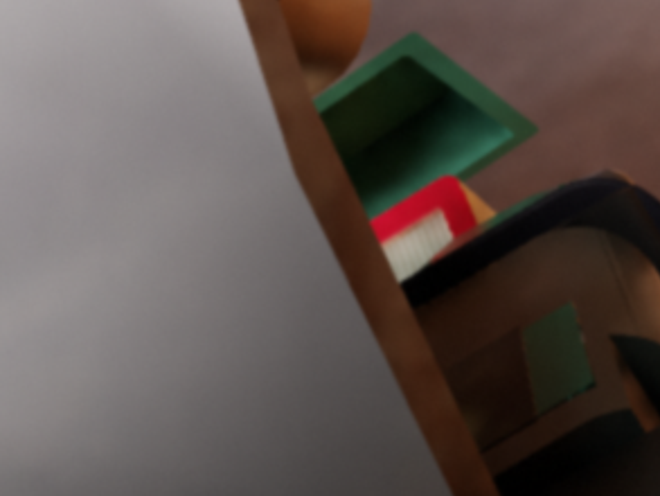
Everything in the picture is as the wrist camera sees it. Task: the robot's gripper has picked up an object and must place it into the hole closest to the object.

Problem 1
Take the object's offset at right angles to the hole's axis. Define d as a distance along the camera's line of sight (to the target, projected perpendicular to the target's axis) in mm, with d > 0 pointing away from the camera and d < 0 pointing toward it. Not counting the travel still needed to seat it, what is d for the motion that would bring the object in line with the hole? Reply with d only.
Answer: -2.7

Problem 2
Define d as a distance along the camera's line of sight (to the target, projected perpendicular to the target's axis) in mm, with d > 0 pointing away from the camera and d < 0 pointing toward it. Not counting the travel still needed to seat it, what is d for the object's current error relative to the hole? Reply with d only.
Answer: 2.7

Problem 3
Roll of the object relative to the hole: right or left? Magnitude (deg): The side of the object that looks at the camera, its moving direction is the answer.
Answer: 4° right

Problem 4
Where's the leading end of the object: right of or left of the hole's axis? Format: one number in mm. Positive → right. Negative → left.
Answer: 0.2

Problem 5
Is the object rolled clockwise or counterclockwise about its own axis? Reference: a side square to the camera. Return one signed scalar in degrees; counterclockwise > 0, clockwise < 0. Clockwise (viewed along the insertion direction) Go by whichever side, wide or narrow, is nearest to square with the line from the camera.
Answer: 17

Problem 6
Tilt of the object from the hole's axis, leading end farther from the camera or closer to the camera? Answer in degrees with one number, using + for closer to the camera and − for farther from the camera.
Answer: -3

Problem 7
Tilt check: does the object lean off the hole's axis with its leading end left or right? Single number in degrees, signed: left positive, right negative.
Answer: -1
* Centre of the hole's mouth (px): (370, 161)
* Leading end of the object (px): (409, 261)
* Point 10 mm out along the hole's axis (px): (392, 221)
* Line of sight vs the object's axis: 63°
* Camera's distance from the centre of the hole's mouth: 17.3 cm
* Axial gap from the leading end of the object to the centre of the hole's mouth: 15.2 mm
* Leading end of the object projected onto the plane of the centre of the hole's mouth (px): (374, 169)
